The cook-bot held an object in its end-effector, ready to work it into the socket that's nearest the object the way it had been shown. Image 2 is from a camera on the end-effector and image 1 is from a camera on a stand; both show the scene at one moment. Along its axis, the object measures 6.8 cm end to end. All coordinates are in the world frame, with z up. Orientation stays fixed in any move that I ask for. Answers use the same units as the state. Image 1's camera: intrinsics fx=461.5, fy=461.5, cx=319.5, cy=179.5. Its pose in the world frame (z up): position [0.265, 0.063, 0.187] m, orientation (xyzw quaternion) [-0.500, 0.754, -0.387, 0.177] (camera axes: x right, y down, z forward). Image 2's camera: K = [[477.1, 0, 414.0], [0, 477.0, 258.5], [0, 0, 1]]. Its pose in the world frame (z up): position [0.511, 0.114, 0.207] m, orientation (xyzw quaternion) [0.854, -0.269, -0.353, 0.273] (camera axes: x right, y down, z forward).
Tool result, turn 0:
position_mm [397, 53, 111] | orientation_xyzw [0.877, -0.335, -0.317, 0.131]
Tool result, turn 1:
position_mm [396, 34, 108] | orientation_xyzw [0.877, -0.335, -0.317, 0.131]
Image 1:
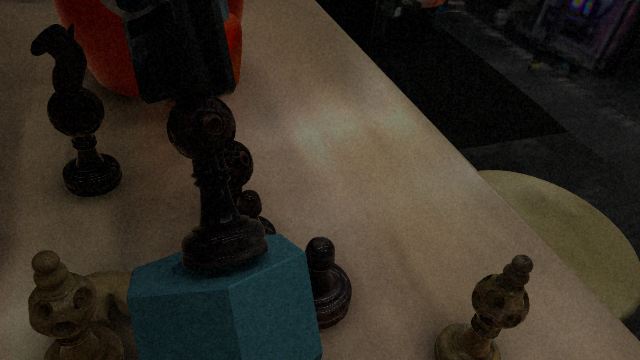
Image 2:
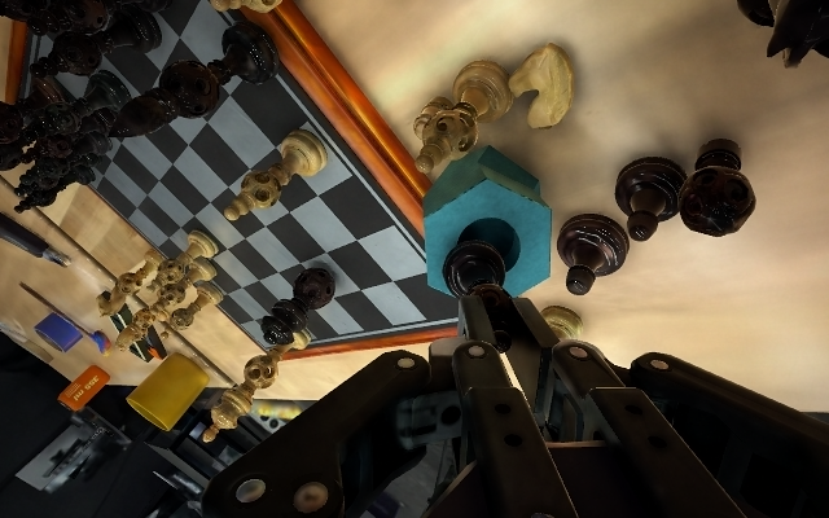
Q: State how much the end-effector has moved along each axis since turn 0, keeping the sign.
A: [-1, -19, -3]

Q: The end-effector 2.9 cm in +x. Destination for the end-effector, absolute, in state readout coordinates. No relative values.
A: [425, 34, 108]

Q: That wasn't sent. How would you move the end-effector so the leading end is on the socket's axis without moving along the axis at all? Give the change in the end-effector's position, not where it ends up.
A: [9, 2, -6]
